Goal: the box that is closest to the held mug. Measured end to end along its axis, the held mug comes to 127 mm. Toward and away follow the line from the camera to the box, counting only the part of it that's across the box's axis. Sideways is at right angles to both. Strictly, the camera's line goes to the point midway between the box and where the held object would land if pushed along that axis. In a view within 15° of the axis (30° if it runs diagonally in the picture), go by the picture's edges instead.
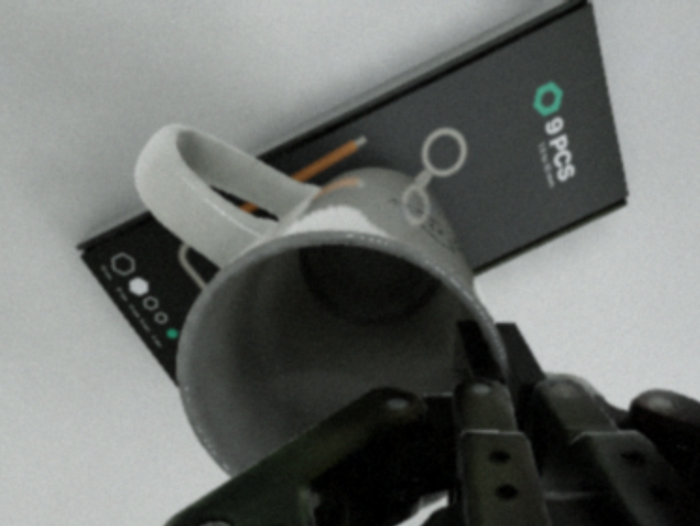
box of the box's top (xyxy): [77, 0, 629, 405]
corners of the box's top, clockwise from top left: [77, 256], [594, 0], [629, 197], [189, 405]
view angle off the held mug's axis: 17°
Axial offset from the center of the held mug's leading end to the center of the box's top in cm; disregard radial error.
Can't tell exactly at this size: probably 0.00 to 2.30 cm. A closer look would settle it.
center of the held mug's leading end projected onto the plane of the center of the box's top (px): [366, 236]
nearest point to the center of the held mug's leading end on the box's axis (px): [376, 237]
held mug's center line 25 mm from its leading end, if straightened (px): [385, 269]
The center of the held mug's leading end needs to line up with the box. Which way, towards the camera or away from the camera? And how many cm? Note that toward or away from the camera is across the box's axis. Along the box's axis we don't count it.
0.42 cm towards
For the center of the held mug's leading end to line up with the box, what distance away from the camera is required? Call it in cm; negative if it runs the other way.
-0.42
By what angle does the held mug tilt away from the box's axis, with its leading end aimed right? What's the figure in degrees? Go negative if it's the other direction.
11
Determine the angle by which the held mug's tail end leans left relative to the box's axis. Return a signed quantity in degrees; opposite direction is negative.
11
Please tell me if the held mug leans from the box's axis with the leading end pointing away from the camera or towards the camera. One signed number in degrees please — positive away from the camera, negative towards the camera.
9
